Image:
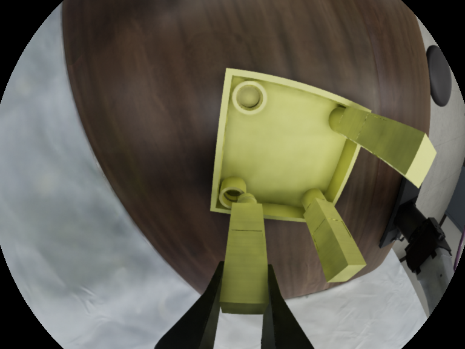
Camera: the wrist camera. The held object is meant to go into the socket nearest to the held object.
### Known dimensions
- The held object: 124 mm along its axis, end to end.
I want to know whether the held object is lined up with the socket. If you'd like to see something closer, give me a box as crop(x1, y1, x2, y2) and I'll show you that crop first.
crop(190, 170, 290, 270)
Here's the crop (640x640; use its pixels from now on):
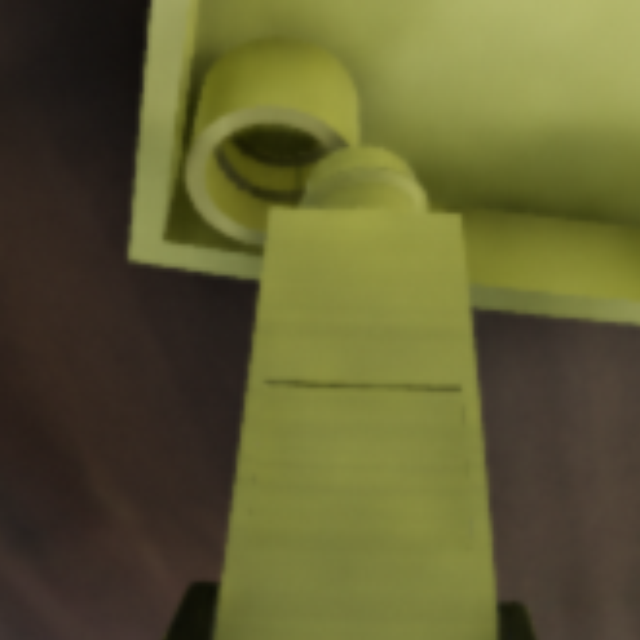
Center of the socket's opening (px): (271, 179)
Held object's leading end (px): (361, 190)
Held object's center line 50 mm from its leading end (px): (358, 392)
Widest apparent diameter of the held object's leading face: 113 px
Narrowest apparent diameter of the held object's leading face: 89 px
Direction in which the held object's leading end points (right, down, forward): [0.08, -0.47, 0.88]
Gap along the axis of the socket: 0.7 mm
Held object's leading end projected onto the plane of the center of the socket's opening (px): (361, 187)
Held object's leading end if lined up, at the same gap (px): (271, 181)
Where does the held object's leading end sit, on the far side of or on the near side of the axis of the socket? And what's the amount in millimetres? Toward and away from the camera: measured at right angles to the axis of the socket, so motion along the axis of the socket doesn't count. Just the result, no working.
Far side, 1.1 mm
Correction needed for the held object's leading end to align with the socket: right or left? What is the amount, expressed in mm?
Left, 16.4 mm
